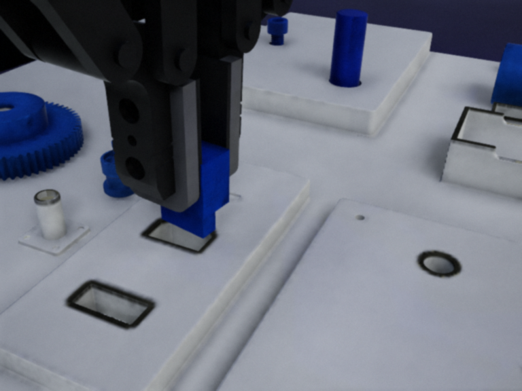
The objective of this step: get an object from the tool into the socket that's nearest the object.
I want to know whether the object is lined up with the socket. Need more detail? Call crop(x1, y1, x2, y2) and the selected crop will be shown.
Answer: crop(100, 150, 250, 300)
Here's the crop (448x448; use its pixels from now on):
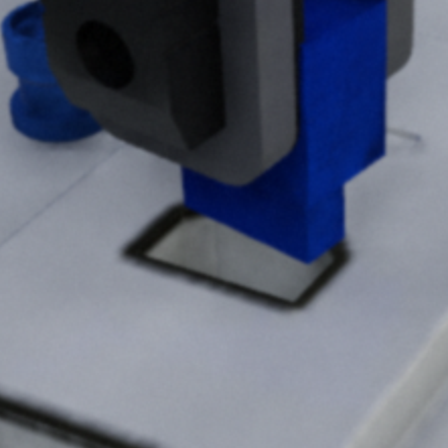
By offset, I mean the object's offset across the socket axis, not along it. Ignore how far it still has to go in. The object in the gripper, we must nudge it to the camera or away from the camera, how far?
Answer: Away from the camera, 10.5 mm.
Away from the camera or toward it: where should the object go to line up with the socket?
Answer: Away from it
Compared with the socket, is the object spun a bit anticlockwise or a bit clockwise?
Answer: clockwise
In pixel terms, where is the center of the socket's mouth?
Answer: [242, 248]
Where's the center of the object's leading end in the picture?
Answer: [270, 217]
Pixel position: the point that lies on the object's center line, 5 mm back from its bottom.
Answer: [268, 176]
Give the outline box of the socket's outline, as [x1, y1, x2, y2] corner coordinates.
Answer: [138, 206, 332, 299]
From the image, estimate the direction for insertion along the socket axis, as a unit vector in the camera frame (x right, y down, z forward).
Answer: [-0.03, 0.85, 0.53]
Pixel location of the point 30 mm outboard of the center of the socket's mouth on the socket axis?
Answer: [227, 8]
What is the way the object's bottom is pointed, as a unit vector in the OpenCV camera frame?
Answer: [-0.03, 0.85, 0.52]
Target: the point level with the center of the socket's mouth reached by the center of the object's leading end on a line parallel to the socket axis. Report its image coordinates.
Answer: [274, 304]
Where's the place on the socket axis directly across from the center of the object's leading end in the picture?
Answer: [237, 163]
